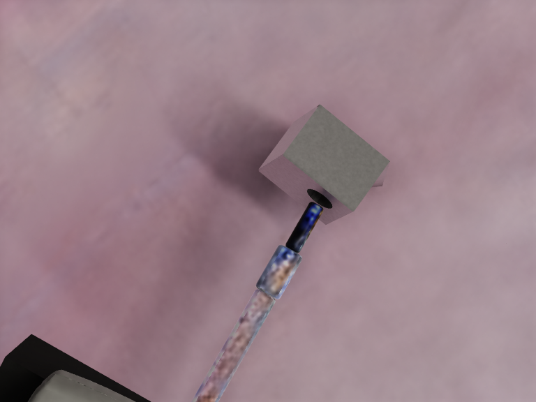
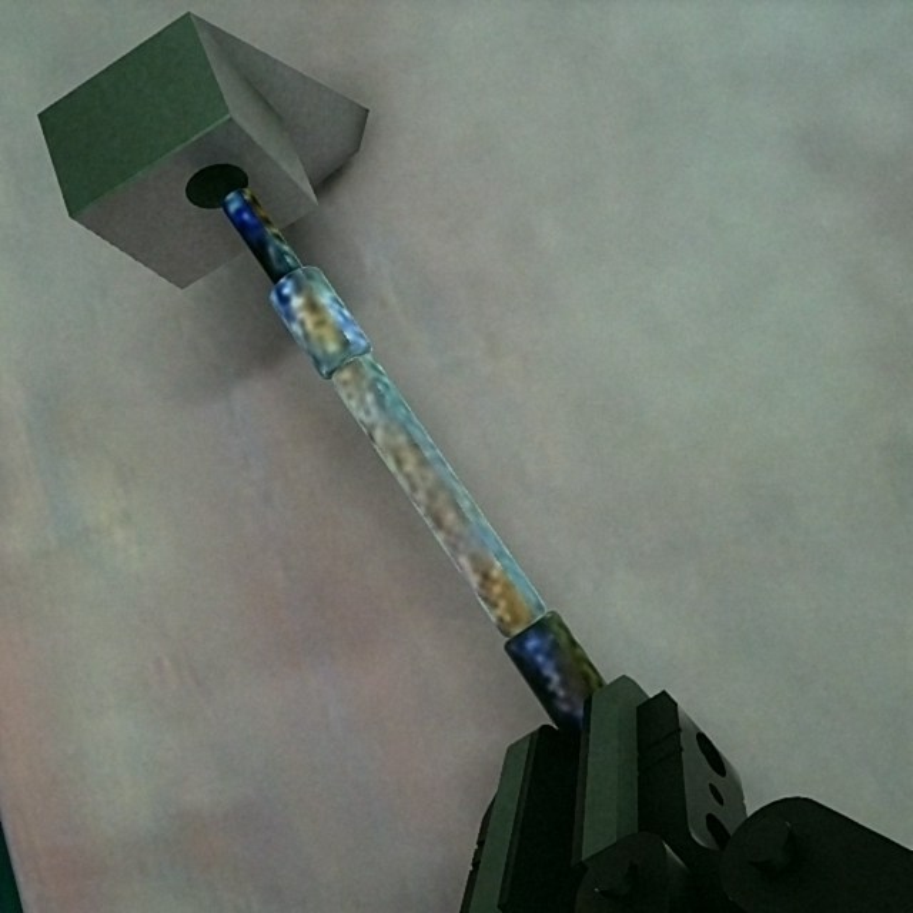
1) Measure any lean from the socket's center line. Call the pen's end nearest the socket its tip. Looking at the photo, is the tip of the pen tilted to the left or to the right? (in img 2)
To the left.
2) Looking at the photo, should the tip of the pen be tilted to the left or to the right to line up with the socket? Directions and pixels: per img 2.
To the right.
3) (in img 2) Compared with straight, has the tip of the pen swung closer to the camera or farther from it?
closer
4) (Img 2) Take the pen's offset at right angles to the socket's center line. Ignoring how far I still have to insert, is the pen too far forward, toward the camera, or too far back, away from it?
It's too far back.
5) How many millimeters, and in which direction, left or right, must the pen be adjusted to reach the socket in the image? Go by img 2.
2.1 mm, left
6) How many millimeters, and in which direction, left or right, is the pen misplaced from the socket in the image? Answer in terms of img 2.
2.1 mm, right
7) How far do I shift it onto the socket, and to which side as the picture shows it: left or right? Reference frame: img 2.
2.1 mm to the left
